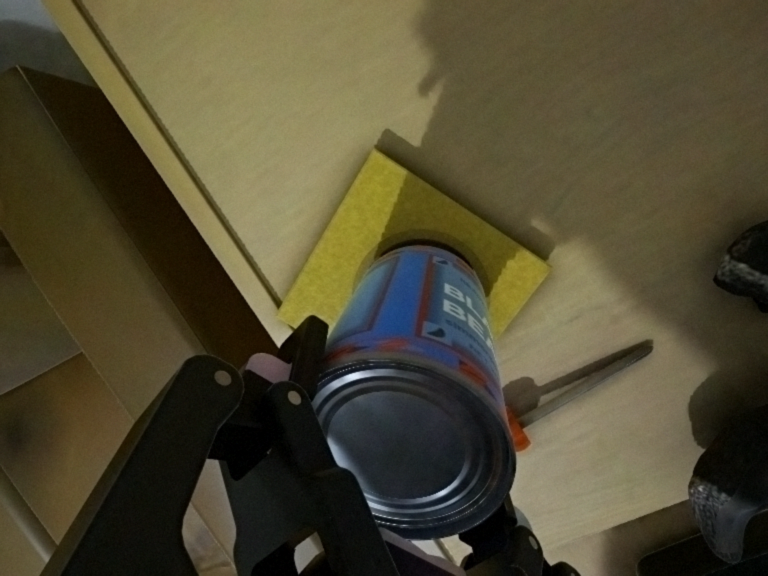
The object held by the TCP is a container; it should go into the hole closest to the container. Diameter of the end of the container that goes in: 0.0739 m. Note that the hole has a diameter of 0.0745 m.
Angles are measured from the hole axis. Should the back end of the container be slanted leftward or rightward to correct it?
It should be slanted rightward.
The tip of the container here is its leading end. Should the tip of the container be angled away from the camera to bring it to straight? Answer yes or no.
yes
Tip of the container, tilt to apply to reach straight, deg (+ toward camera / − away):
-9°
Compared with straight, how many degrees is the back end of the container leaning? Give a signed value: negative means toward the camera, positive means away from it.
+9°
